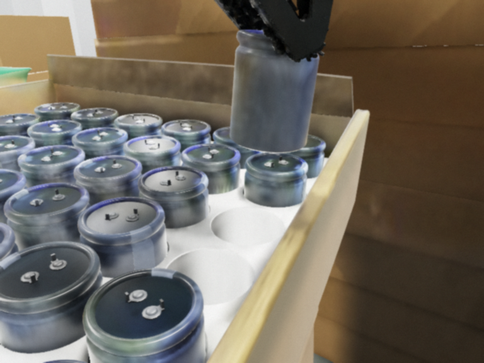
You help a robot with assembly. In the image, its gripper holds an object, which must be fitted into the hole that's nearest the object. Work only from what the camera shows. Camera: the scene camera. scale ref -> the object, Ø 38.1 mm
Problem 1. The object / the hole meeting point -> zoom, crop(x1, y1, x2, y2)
crop(130, 0, 390, 260)
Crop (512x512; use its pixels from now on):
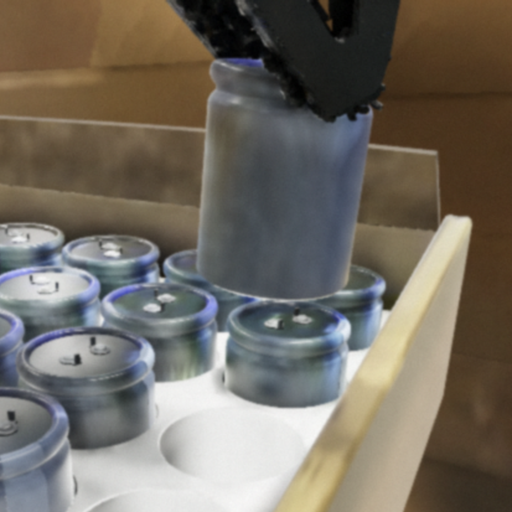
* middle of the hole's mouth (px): (231, 441)
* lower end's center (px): (271, 276)
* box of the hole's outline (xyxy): [159, 407, 303, 481]
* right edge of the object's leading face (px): (346, 283)
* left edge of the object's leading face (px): (195, 269)
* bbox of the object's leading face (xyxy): [195, 253, 346, 302]
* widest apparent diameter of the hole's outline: 144 px
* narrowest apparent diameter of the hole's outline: 74 px
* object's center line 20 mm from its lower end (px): (279, 197)
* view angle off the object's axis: 72.4°
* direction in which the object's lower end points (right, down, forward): [-0.08, 0.91, 0.40]
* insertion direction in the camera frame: [-0.02, 0.91, 0.42]
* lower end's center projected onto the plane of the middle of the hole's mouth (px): (263, 435)
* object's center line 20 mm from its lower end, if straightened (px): (274, 197)
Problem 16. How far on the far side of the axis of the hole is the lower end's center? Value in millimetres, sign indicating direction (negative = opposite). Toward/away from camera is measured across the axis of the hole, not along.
4
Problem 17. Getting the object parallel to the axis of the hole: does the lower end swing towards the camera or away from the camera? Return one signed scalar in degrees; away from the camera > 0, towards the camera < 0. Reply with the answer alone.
0.8
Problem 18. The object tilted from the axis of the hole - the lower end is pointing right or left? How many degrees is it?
3.5° left
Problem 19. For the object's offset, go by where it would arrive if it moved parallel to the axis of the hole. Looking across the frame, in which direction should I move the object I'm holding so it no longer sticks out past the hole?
To the left.
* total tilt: 3.6°
